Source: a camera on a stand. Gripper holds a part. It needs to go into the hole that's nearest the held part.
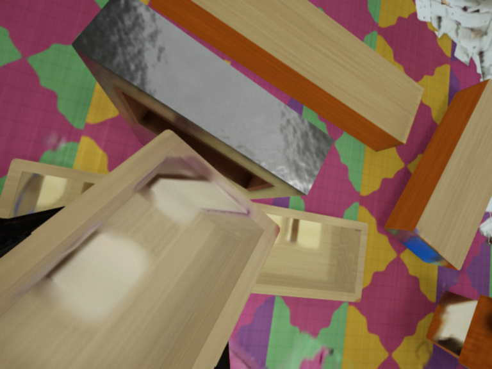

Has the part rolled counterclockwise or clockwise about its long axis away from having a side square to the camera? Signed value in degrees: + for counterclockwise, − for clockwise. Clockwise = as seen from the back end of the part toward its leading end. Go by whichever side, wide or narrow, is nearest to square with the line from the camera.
-5

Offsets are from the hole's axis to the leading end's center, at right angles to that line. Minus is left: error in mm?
19.9 mm

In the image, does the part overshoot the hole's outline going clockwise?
Yes.

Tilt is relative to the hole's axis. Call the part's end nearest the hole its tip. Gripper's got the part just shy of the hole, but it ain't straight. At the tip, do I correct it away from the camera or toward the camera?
Toward

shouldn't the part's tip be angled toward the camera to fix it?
yes

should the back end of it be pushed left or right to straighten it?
right

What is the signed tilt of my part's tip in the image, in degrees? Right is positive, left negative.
9°
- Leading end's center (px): (212, 193)
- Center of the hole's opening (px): (196, 150)
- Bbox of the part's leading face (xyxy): [153, 127, 281, 241]
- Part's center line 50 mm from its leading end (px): (149, 272)
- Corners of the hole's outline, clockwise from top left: (120, 90), (268, 183), (246, 188), (138, 123)
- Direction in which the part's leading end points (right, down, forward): [0.45, -0.65, 0.61]
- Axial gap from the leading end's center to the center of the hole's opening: 16.4 mm
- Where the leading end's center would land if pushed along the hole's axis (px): (227, 168)
